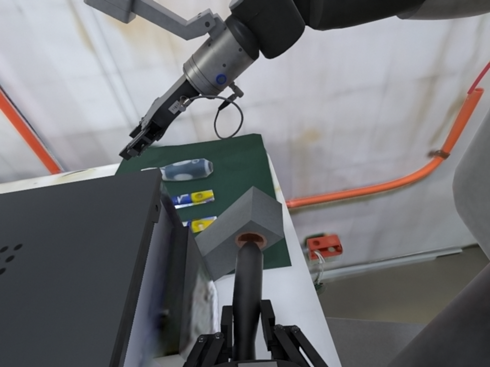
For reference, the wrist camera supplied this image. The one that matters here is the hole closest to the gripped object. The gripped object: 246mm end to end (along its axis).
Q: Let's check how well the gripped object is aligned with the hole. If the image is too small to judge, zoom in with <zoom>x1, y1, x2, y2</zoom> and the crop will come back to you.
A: <zoom>170, 190, 310, 330</zoom>
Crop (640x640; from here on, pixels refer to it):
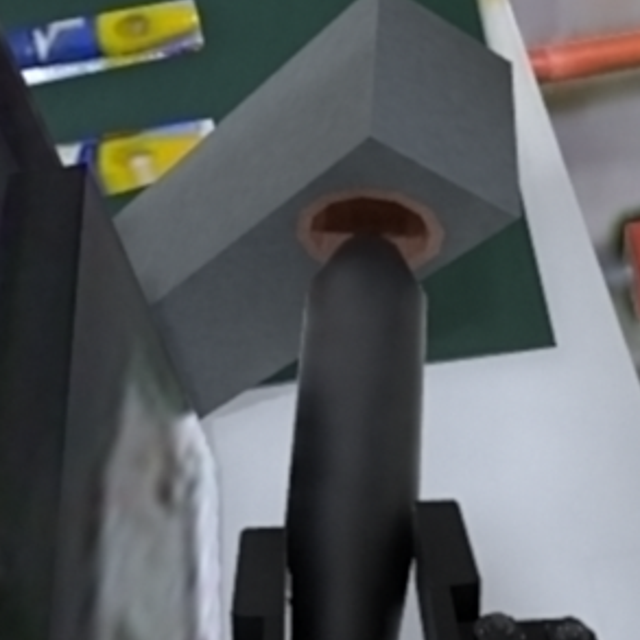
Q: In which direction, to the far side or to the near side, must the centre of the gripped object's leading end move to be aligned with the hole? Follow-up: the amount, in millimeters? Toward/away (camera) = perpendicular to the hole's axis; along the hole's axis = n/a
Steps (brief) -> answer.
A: Leading end at [368, 254], hole at [369, 234]
Gap along the axis ≈ 1.3 mm
Pushed straight in, it lands at [368, 249]
Its miss has a component of 15.6 px to the far side
Scale that way ≈ 2.88 px/mm
Offset = 15.6 / 2.88 = 5.4 mm
=> 5.4 mm to the near side
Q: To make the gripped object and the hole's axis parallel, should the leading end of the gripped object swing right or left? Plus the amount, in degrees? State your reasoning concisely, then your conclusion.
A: Leading end at [368, 254]
50 mm back along its center line: [353, 504]
If it were straight, that would be at [353, 505]
The difference has a component of 0.4 px left
At about 5.87 px/mm, that's 0.4 / 5.87 = 0.1 mm
Its tail end leans asin(0.1 / 50) = 0° that way
=> 0°
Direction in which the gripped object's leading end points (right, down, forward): [0.07, -0.66, 0.75]
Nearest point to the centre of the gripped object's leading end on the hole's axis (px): [369, 239]
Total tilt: 0°
